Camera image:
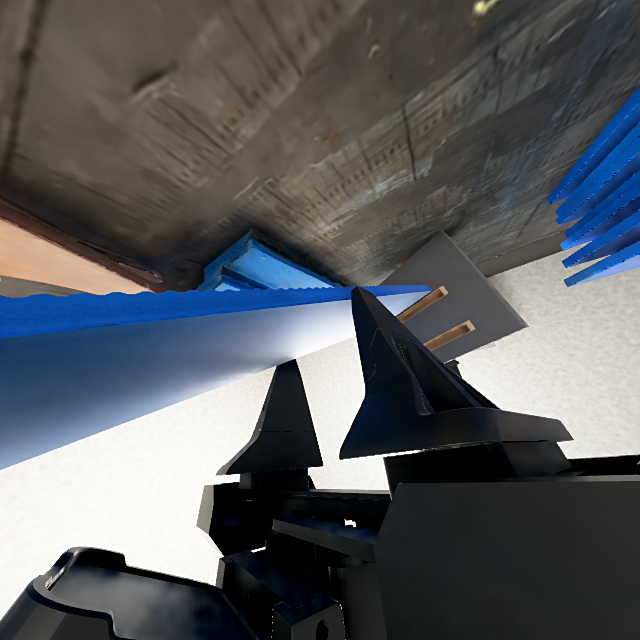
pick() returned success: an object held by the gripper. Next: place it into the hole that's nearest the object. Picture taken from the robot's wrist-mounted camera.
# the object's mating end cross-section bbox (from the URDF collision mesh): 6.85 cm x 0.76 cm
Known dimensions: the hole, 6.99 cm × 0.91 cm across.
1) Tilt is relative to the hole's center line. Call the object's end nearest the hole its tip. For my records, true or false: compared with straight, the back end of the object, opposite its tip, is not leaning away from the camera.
True
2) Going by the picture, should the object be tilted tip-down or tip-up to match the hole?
tip-down
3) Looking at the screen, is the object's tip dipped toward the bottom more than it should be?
No
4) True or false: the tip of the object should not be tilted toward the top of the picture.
True
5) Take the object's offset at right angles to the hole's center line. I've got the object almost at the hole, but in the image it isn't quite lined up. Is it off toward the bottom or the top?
top
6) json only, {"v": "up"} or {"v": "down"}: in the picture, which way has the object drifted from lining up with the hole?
{"v": "up"}
